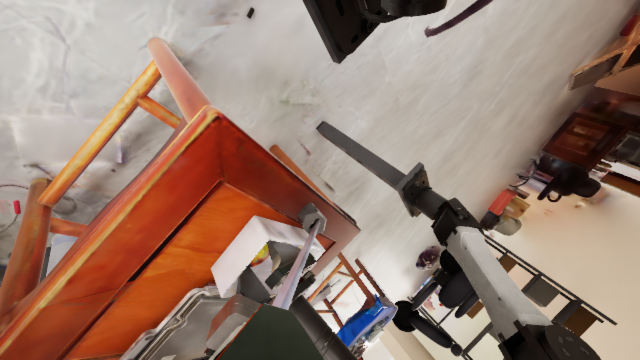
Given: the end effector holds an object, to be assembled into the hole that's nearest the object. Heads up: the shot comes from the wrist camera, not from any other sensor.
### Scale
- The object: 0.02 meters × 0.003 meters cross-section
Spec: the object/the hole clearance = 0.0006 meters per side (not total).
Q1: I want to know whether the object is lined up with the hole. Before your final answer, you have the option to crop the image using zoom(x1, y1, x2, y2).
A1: zoom(270, 160, 370, 260)
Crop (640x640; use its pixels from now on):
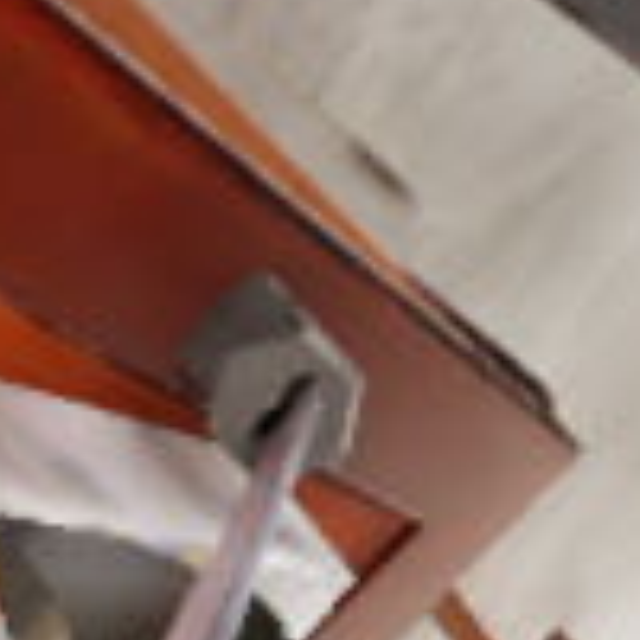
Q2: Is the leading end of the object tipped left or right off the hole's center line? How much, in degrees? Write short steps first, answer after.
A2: Leading end at (289, 436)
50 mm back along its center line: (271, 475)
If it were straight, that would be at (256, 461)
The difference has a component of 15.2 px right
At about 5.26 px/mm, that's 15.2 / 5.26 = 2.9 mm
Its tail end leans asin(2.9 / 50) = 3° that way, so its leading end points left
So: Left, 3°
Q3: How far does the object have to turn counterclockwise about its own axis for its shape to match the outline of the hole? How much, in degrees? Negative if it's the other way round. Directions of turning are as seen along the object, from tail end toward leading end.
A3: -5
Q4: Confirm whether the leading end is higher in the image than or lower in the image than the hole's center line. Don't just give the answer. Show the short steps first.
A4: Leading end at (289, 436), hole at (278, 408)
Gap along the axis ≈ 1.9 mm
Pushed straight in, it lands at (291, 435)
Its miss has a component of 26.7 px toward the bottom of the picture
Scale that way ≈ 4.55 px/mm
Offset = 26.7 / 4.55 = 5.9 mm
So: Lower
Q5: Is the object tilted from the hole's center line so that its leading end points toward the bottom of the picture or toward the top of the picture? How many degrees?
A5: Up, 3°
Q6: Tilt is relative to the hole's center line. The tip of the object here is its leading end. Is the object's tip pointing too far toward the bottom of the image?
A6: No
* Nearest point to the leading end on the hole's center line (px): (277, 409)
